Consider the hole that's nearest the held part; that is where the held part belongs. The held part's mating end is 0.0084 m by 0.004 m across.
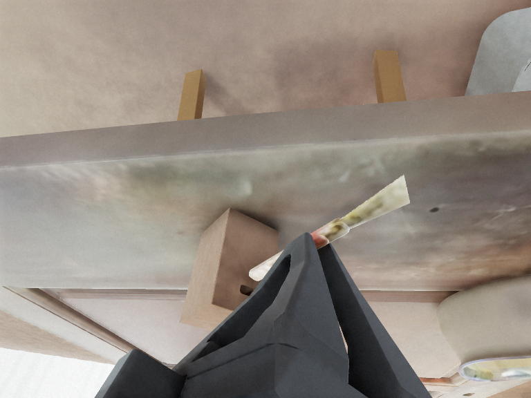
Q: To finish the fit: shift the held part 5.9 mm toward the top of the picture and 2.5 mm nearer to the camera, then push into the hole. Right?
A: Not yet. That move goes the wrong way. Turn the held part 17 degrees anticlockwise, as seen from its tail end. Move the held part 5.9 mm toward the bottom of the picture and 2.5 mm nearer to the camera. Then guide it straight in.
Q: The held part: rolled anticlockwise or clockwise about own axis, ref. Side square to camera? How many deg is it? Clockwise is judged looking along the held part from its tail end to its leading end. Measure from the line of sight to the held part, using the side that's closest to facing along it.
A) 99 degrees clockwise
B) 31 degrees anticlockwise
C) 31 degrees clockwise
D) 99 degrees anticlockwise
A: B
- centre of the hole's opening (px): (246, 290)
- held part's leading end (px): (252, 276)
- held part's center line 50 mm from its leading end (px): (307, 245)
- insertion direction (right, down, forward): [-0.59, 0.50, 0.63]
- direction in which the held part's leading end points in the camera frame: [-0.58, 0.49, 0.66]
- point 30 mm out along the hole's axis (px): (276, 274)
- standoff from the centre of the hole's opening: 8.1 mm
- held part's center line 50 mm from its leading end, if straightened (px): (308, 243)
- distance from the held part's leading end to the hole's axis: 6.4 mm
